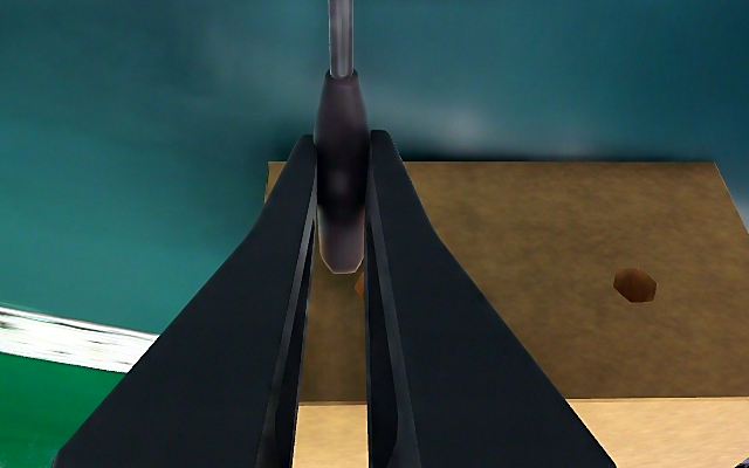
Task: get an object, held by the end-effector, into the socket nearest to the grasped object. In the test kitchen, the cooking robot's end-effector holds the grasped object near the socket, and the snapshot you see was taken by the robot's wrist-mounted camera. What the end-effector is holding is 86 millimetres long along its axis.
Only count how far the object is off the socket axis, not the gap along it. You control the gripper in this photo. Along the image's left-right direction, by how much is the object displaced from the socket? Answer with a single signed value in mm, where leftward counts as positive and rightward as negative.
+8 mm
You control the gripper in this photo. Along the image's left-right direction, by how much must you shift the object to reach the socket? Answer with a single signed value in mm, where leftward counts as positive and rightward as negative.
-8 mm
